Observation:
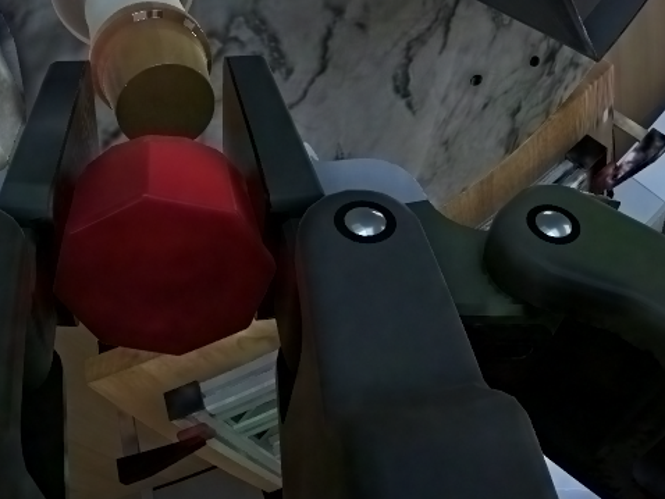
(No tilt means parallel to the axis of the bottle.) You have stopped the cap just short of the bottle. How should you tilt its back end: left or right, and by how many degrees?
Right, 7°

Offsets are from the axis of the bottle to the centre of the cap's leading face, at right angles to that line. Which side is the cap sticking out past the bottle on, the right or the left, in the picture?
left

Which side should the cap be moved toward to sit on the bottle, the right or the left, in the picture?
right

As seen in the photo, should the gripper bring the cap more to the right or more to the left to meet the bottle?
It should bring it more to the right.

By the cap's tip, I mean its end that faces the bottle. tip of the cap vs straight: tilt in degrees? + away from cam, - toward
+9°

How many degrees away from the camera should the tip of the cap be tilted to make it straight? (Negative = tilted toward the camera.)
-9°

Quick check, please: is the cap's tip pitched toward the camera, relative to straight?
No

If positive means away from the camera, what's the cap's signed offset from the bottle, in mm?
-2.5 mm
